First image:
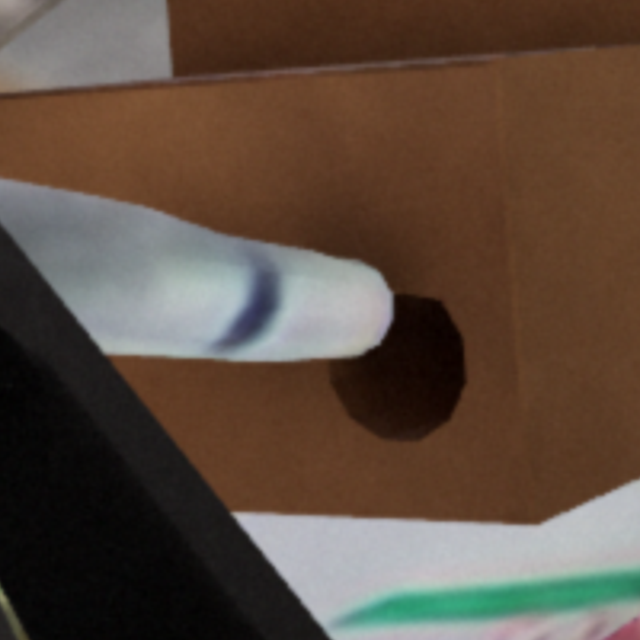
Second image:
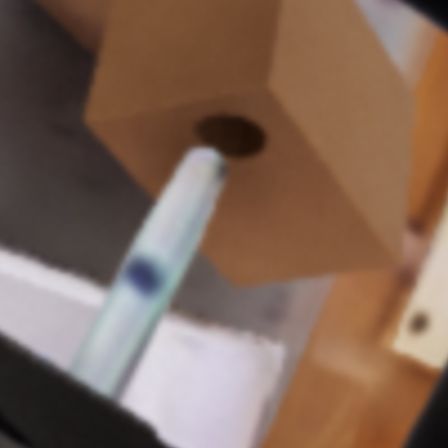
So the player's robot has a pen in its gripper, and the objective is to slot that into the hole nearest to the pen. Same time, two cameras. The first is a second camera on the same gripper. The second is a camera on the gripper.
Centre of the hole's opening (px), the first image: (394, 359)
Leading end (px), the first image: (356, 308)
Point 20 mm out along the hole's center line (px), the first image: (238, 406)
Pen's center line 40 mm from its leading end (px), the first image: (94, 277)
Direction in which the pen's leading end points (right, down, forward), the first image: [0.40, 0.15, 0.90]
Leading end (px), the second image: (210, 156)
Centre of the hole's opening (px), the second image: (229, 136)
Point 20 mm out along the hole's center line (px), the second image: (209, 250)
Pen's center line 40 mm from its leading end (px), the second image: (102, 369)
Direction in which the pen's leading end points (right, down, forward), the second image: [0.38, -0.69, 0.61]
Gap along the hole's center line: 1.7 mm
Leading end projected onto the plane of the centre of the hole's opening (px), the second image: (212, 147)
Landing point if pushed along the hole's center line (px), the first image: (368, 305)
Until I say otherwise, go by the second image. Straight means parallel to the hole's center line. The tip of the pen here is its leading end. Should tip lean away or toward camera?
toward
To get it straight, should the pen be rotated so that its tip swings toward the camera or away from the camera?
Toward the camera
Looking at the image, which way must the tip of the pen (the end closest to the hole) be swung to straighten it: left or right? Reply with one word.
left
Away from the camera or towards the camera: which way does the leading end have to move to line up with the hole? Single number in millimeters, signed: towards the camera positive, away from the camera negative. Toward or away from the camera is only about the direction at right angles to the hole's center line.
3.6
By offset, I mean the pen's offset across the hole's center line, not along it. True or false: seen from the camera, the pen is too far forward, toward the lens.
False
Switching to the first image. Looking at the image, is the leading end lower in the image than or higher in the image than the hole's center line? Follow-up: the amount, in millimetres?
Higher, 4.1 mm
